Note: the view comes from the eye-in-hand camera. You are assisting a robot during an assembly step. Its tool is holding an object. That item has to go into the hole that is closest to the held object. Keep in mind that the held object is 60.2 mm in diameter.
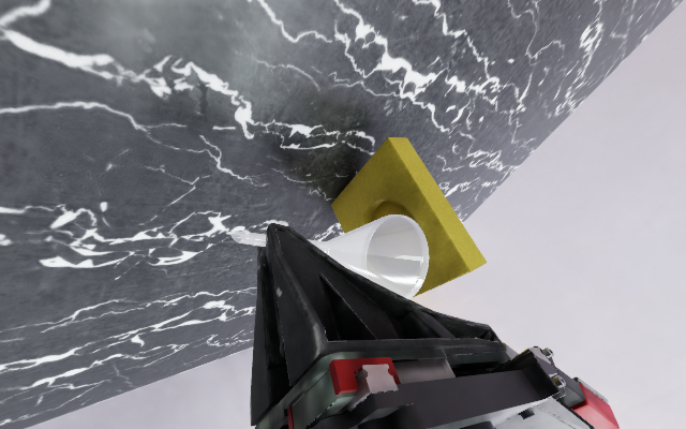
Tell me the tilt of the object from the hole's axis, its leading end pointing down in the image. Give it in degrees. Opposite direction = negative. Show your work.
Leading end at [393, 258]
50 mm back along its center line: [332, 249]
If it were straight, that would be at [336, 278]
The difference has a component of 28.8 px up in the image
At about 1.73 px/mm, that's 28.8 / 1.73 = 16.6 mm
Its rear end leans asin(16.6 / 50) = 19° that way, so its leading end points down in the image
=> +19
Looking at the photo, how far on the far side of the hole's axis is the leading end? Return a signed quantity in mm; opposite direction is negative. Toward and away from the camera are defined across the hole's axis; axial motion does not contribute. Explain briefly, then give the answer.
Leading end at [393, 258], hole at [388, 240]
Gap along the axis ≈ 11.4 mm
Pushed straight in, it lands at [404, 254]
Its miss has a component of 10.1 px towards the camera
Scale that way ≈ 1.01 px/mm
Offset = 10.1 / 1.01 = 10.0 mm
=> -10.0
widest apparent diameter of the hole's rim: 83 px
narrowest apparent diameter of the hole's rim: 60 px
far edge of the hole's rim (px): [363, 249]
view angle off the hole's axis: 44°
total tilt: 19°
